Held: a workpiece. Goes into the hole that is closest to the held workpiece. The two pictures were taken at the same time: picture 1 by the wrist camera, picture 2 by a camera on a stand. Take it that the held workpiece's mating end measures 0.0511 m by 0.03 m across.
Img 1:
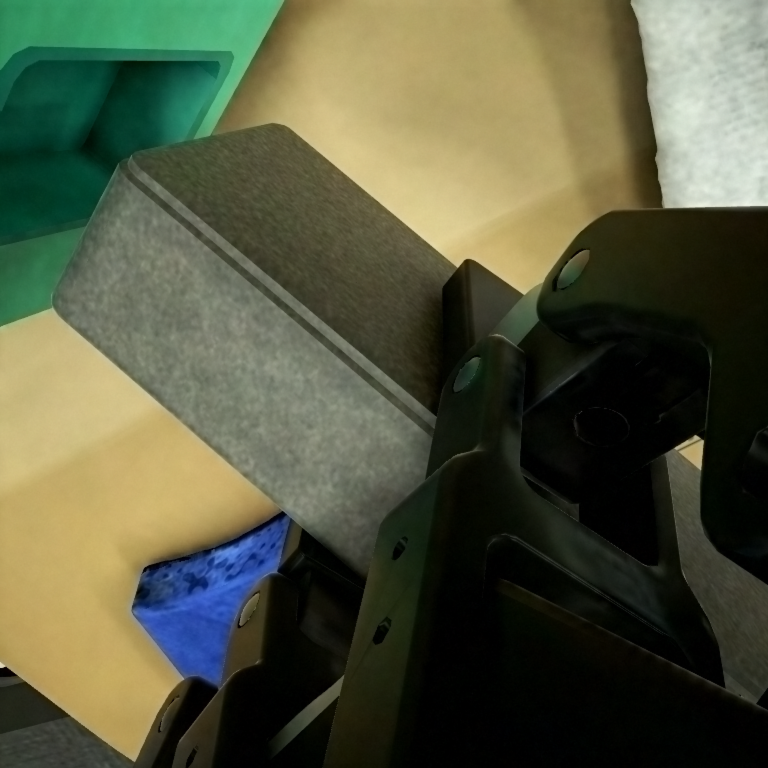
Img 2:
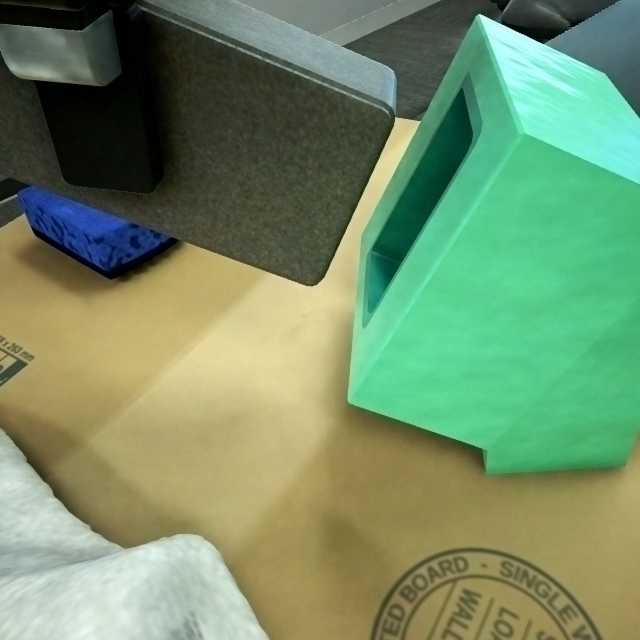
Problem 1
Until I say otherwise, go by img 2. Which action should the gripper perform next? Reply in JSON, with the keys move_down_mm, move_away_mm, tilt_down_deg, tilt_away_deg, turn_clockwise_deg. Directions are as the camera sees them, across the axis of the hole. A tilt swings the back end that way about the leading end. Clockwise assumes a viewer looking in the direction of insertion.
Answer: {"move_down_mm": -0.2, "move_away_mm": 0.0, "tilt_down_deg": -1, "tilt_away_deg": -1, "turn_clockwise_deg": 1}

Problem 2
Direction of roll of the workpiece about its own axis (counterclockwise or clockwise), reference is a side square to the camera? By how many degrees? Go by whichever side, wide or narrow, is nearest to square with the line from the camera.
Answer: 26 degrees clockwise
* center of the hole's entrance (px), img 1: (100, 146)
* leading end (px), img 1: (169, 201)
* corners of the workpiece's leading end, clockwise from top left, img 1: (119, 145), (275, 117), (202, 239), (38, 304)
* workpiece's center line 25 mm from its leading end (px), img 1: (285, 297)
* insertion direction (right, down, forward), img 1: [-0.77, -0.63, 0.06]
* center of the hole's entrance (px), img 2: (412, 206)
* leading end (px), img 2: (359, 185)
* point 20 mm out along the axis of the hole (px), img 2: (340, 177)
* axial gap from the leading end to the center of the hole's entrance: 14.9 mm
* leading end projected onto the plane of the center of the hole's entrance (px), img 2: (412, 207)
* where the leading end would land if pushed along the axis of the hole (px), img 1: (101, 145)
